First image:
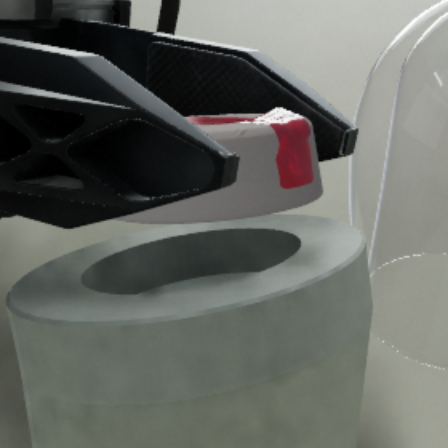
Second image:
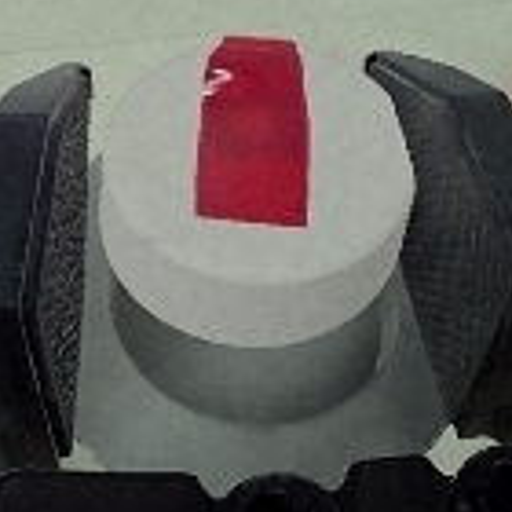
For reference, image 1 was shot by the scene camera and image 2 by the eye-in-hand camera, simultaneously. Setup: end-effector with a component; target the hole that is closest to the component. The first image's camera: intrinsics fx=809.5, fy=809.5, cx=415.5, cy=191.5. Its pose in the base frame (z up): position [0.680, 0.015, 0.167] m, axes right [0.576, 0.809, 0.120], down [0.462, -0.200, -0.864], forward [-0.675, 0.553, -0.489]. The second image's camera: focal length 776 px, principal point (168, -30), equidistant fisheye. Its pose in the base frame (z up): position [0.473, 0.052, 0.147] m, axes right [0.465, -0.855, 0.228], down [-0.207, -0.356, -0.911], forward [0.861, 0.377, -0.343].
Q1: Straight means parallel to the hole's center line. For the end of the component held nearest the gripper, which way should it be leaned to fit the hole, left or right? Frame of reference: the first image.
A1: left
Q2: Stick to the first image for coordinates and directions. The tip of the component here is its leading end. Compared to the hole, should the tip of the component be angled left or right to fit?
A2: Right.
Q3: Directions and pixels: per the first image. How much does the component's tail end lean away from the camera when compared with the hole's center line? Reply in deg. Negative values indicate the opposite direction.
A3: +1.1
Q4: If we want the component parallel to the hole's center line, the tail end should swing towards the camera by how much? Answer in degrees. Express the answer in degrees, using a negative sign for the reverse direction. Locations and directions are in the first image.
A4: +1.1
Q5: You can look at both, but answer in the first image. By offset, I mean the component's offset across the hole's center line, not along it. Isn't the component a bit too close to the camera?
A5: Yes
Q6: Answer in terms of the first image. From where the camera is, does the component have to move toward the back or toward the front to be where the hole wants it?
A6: back
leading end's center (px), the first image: (216, 200)
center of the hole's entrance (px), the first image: (194, 257)
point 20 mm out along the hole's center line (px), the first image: (177, 155)
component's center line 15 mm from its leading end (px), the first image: (208, 121)
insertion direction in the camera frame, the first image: [0.10, 0.97, 0.21]
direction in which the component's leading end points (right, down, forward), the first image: [0.04, 0.98, 0.18]
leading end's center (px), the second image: (253, 211)
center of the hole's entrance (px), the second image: (258, 287)
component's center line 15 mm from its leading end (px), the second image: (263, 138)
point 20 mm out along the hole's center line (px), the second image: (280, 210)
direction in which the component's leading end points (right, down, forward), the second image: [0.01, 0.80, 0.60]
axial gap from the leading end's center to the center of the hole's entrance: 10.8 mm
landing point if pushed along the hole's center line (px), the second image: (243, 252)
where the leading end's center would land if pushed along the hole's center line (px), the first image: (224, 255)
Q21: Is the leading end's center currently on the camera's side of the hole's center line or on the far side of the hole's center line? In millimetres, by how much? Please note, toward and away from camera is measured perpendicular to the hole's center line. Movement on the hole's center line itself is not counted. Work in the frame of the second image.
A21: far side, 5.2 mm
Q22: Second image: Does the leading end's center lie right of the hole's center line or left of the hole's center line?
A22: left
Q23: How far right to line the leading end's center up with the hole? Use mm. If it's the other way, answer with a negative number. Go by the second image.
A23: +3.3
